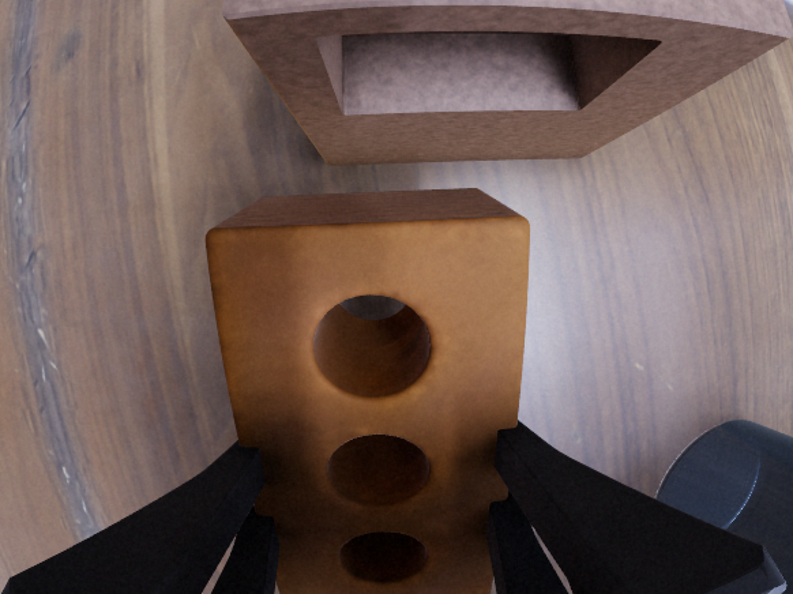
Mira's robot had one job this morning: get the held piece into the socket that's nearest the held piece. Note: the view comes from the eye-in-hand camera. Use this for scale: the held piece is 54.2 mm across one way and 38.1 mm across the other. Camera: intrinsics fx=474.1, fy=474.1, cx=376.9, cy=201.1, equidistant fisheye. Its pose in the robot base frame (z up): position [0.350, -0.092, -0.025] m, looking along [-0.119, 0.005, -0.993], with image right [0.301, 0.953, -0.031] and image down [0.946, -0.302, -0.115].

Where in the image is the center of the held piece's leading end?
[367, 204]

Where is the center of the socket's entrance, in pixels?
[481, 79]

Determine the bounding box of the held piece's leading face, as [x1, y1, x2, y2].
[202, 187, 531, 229]

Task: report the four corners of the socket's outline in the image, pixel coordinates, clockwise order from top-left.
[314, 36], [664, 40], [580, 110], [342, 115]

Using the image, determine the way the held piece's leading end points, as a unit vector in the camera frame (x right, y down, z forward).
[-0.04, -0.99, -0.15]

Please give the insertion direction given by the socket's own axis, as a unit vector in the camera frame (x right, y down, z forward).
[-0.03, -0.99, 0.12]

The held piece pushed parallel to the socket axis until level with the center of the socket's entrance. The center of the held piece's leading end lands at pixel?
[364, 98]

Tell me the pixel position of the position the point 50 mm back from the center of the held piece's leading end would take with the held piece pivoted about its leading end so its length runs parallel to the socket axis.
[376, 448]

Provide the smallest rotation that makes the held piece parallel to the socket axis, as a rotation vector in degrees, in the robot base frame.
[-4, -15, 0]

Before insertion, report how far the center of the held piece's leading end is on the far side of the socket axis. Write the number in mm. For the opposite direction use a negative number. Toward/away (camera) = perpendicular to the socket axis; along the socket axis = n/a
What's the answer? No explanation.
7.5

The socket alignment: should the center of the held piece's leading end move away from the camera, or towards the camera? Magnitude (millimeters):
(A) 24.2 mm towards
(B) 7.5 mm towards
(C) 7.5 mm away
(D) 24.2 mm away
B

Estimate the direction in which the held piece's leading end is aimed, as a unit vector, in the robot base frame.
[-0.93, 0.26, 0.27]

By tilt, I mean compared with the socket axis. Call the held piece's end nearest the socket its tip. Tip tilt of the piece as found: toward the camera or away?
As found, the tip is tilted 16° toward the camera.

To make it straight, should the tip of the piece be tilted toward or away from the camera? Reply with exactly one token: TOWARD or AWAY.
AWAY

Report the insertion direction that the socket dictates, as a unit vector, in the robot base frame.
[-0.96, 0.27, 0.00]

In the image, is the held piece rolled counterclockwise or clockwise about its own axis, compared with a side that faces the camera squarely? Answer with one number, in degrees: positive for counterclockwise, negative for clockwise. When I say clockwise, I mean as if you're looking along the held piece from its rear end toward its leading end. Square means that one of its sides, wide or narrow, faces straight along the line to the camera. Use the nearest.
1

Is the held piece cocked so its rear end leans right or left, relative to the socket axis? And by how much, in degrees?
Left, 1°

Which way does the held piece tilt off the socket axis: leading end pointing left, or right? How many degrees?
Right, 1°

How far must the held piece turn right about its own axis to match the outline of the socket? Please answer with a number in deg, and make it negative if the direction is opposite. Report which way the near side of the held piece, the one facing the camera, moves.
-1

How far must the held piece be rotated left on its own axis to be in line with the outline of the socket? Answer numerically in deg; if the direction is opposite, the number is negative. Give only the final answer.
1
